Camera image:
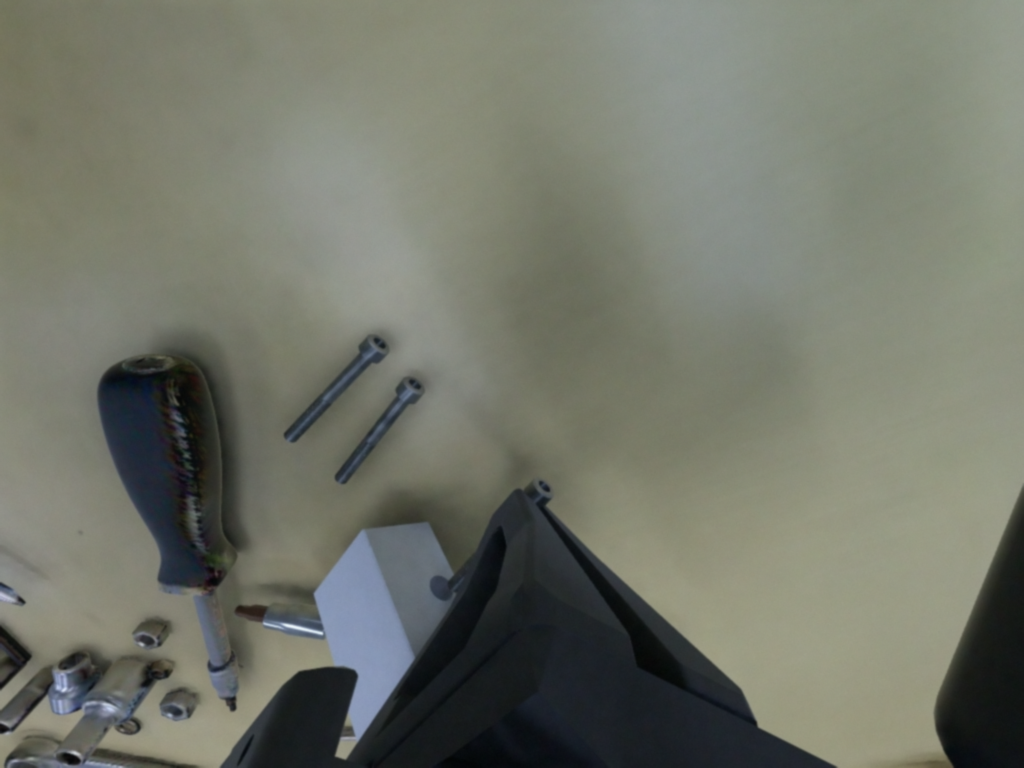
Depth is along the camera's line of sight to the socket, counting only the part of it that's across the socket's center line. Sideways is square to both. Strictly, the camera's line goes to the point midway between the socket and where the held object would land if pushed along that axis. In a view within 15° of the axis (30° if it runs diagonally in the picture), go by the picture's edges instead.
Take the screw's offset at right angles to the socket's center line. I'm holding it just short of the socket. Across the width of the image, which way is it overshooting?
To the right.
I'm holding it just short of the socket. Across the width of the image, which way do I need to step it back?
To the left.
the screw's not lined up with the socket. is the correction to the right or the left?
to the left
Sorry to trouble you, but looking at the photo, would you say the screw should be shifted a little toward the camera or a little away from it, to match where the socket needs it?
toward
